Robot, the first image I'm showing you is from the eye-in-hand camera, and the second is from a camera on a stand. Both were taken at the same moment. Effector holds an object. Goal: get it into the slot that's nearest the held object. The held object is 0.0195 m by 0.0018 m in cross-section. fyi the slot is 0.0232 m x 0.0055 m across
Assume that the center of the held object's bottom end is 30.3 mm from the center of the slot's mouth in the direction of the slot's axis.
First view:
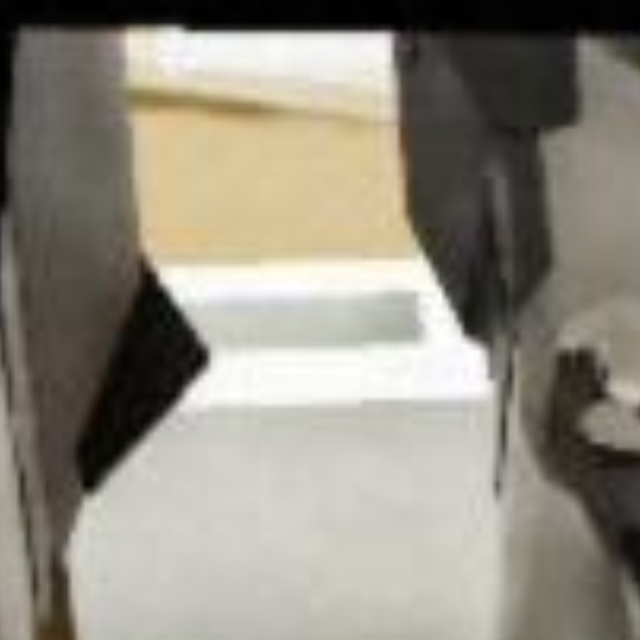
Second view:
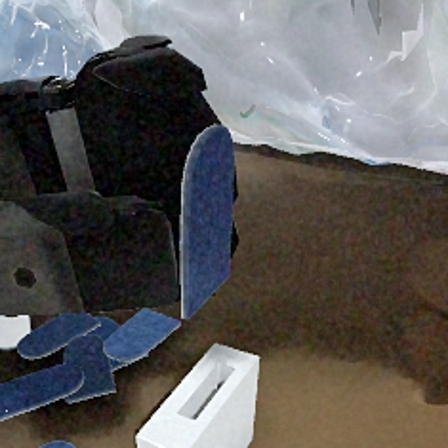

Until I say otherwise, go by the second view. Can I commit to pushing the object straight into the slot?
Yes. It's lined up and straight, so guide it straight in.

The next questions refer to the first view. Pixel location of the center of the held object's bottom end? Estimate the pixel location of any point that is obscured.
[282, 62]

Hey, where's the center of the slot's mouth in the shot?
[287, 323]

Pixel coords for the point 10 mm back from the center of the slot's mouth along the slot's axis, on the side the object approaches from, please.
[284, 241]

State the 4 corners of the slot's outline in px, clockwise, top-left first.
[151, 301], [420, 290], [425, 345], [149, 356]

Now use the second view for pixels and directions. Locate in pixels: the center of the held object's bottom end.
[206, 297]

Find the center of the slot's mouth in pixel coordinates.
[207, 390]

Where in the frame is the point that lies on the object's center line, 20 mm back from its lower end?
[207, 216]

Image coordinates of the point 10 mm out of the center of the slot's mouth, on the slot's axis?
[207, 362]

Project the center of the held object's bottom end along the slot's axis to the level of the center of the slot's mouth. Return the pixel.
[206, 390]

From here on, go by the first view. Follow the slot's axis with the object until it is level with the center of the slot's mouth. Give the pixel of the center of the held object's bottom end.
[290, 323]

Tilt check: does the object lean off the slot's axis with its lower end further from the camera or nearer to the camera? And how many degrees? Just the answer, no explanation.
2 degrees nearer
